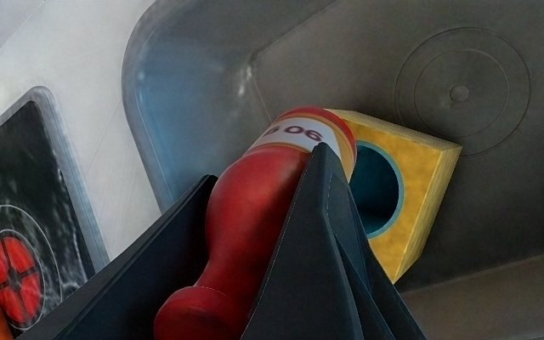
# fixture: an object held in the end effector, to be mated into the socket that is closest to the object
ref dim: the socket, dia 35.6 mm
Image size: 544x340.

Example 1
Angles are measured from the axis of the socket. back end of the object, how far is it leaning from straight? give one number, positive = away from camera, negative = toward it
-9°
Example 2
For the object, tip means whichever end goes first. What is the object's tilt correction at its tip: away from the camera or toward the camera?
The tip needs 9° toward the camera.
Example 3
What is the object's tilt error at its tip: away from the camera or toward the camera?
The tip is off by 9° away from the camera.
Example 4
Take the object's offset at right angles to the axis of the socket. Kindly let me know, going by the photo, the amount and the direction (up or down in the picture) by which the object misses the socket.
Up, 18.3 mm
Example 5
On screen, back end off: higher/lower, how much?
Lower, 20°
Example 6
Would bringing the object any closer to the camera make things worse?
No
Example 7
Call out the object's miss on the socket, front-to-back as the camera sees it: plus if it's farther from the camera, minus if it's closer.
+6.7 mm
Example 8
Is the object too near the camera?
No
